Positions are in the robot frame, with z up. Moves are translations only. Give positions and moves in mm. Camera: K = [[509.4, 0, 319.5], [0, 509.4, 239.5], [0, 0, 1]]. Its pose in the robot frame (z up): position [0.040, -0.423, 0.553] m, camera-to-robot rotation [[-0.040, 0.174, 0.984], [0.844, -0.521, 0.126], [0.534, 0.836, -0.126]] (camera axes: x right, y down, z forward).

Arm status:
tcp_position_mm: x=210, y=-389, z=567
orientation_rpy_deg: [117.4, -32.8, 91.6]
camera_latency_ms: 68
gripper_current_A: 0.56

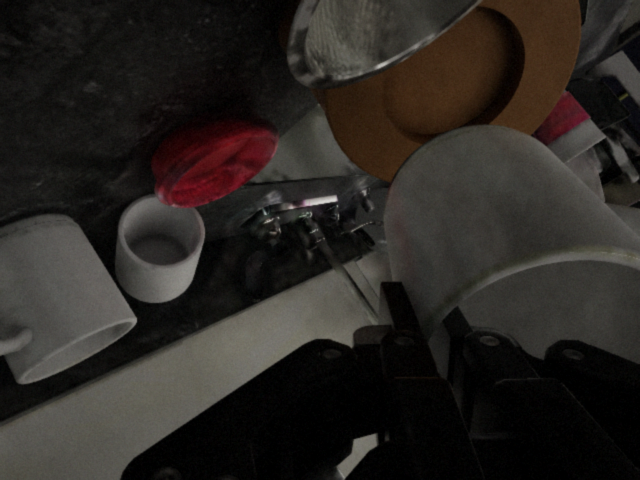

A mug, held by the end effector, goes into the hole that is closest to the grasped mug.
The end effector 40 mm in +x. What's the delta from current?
x=40, y=0, z=0
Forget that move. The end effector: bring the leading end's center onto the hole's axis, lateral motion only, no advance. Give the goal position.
x=202, y=-365, z=570
